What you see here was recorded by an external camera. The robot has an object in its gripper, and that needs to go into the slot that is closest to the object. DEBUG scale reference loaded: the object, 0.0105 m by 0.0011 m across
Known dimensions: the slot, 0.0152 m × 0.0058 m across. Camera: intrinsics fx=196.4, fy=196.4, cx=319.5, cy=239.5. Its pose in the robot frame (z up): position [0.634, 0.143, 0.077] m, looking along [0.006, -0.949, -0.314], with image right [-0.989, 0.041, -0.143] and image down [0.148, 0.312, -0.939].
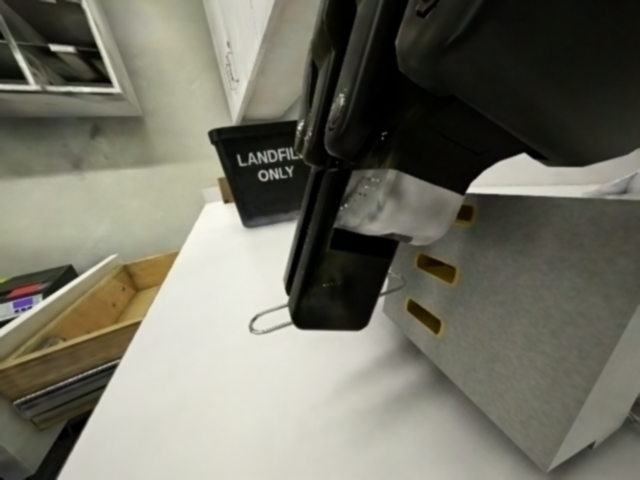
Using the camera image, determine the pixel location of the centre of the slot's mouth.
[434, 267]
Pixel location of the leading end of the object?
[402, 276]
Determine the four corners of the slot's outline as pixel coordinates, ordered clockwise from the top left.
[419, 252], [457, 267], [452, 285], [415, 266]
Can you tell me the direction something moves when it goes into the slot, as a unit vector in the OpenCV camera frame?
[0.95, 0.01, 0.32]
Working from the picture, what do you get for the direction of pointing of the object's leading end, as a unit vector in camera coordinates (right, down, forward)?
[0.94, -0.24, 0.23]
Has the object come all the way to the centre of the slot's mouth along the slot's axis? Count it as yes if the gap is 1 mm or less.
no
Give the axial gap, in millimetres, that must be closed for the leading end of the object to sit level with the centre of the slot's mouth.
12.9 mm
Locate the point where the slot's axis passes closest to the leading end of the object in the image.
[404, 268]
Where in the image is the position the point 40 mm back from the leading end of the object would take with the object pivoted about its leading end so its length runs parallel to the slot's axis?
[278, 284]
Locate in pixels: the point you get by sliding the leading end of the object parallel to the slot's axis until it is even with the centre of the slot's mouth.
[432, 274]
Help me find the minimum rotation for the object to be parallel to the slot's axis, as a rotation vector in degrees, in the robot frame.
[4, -15, 1]
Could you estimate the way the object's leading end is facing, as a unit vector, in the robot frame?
[-0.97, -0.25, 0.02]
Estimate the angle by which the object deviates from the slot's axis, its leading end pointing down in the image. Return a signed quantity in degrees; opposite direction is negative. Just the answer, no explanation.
-13
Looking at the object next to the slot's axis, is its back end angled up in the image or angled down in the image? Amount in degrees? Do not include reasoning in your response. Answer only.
down, 13 degrees
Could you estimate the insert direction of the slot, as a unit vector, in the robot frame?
[-0.93, -0.27, -0.24]
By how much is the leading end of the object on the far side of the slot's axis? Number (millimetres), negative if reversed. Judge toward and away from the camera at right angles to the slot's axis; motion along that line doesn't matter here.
1.1
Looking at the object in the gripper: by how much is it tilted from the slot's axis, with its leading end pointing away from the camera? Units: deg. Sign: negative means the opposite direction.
-8
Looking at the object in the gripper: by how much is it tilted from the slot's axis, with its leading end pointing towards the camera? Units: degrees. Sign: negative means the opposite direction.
8
